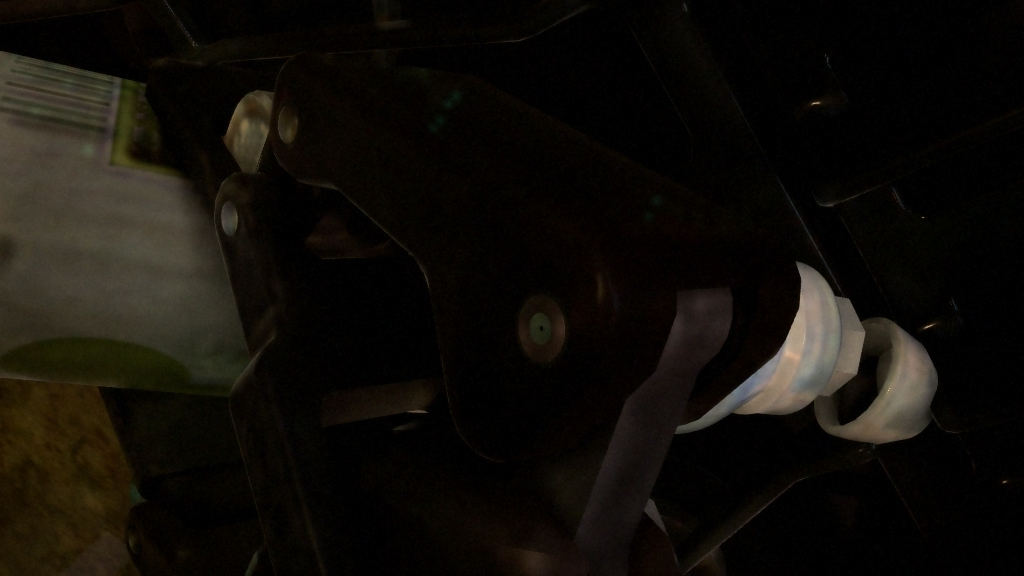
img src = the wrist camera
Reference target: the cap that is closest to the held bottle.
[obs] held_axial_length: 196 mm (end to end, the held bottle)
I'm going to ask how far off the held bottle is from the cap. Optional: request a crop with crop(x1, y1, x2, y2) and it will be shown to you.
crop(770, 240, 1000, 470)
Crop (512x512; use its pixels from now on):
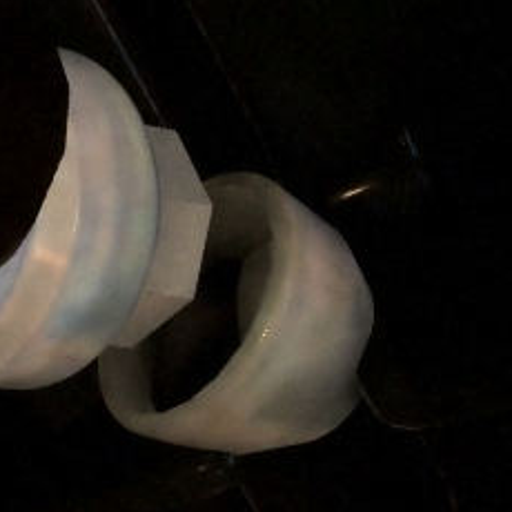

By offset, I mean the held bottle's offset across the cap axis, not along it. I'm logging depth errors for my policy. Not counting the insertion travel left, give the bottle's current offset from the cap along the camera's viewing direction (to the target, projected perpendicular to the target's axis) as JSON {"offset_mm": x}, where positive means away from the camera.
{"offset_mm": 3.7}

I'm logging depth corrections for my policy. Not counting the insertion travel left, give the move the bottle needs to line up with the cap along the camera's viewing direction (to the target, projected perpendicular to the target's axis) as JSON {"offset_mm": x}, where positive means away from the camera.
{"offset_mm": -3.7}
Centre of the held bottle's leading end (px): (121, 231)
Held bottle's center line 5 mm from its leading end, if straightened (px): (83, 213)
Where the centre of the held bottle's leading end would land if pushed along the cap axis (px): (184, 262)
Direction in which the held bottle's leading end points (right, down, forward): [0.89, 0.14, 0.43]

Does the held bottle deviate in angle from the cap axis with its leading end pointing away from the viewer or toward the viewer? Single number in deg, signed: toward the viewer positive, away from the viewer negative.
-18

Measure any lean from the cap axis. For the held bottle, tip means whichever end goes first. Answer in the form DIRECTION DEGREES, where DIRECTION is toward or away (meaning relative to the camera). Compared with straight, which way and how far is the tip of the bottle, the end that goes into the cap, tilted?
away 18

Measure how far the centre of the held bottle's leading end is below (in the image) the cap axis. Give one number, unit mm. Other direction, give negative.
-3.6
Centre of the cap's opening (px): (185, 298)
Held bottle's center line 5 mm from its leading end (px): (87, 226)

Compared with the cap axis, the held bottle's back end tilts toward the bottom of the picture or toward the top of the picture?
Down

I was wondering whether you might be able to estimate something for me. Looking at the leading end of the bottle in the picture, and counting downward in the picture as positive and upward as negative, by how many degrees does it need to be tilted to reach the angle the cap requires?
+13°
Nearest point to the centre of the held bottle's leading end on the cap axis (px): (121, 267)
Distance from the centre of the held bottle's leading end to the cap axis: 5.2 mm
